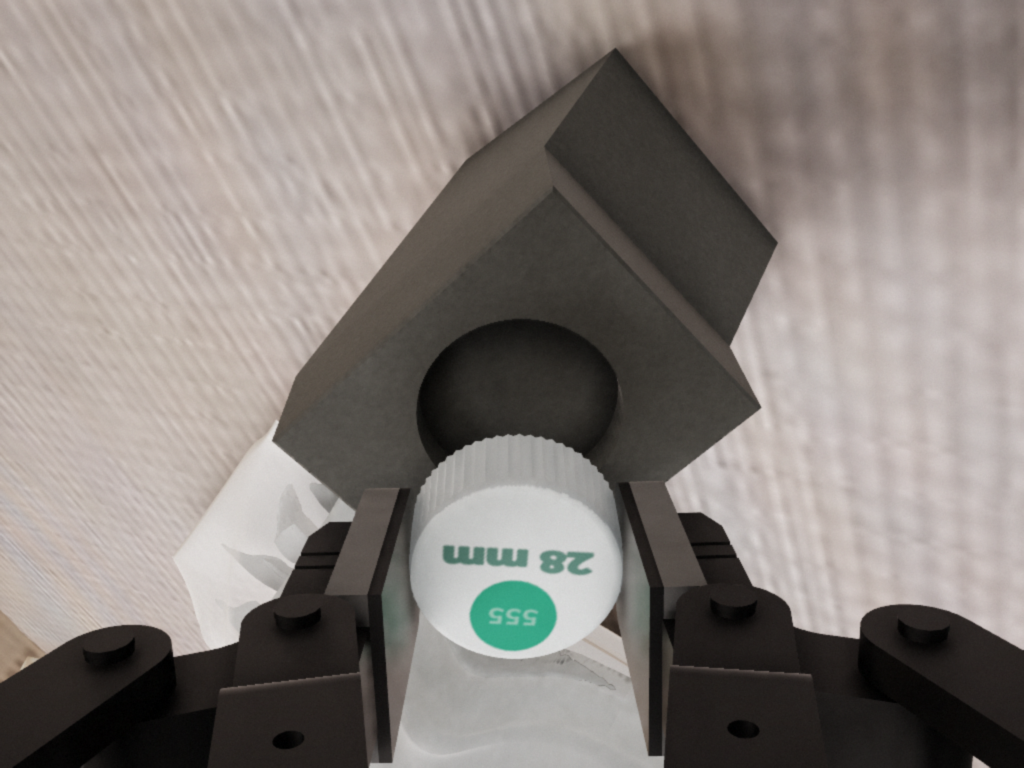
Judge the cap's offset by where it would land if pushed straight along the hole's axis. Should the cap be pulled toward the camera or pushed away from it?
pulled
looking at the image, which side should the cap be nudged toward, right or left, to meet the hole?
right
